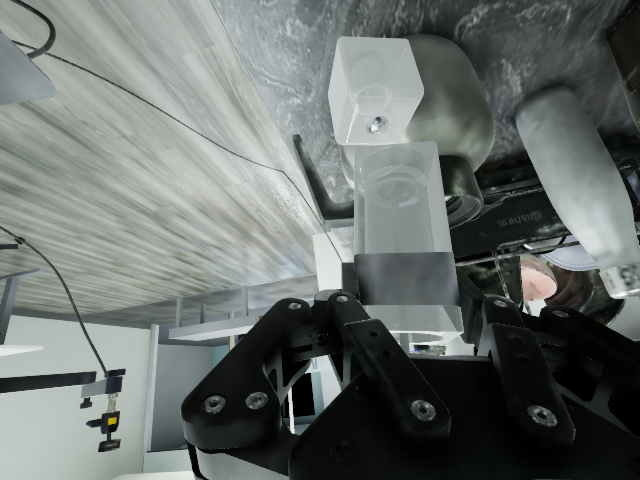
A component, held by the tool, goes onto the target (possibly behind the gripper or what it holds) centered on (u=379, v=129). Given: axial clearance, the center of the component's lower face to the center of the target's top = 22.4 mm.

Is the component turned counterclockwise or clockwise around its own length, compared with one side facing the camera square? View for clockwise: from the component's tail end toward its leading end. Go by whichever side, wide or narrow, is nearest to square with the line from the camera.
Clockwise

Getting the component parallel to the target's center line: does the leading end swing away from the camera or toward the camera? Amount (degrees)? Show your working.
If it were straight, the component would be seen about 58° from end-on
It's seen about 53° from end-on
Its tail end leans 58 - 53 = 5° toward the camera, so its leading end points away from the camera
Final answer: Toward, 5 degrees

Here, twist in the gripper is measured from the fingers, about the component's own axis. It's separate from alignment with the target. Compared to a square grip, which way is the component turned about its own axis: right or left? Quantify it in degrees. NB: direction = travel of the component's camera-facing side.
Left, 7 degrees

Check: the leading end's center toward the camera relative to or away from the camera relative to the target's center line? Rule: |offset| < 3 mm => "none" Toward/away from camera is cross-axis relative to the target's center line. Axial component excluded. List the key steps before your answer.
Leading end at [392, 168], target at [379, 129]
Gap along the axis ≈ 22.4 mm
Pushed straight on, it lands at [386, 140]
Its miss has a component of 12.6 px away from the camera
Scale that way ≈ 0.97 px/mm
Offset = 12.6 / 0.97 = 13.0 mm
Final answer: Away

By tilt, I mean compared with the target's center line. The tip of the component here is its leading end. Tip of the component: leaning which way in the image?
Right

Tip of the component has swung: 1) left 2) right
2
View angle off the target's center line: 51 degrees
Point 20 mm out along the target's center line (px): [385, 155]
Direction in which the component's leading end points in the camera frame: [0.04, -0.91, 0.42]
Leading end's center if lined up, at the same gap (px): [386, 158]
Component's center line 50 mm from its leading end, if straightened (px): [410, 240]
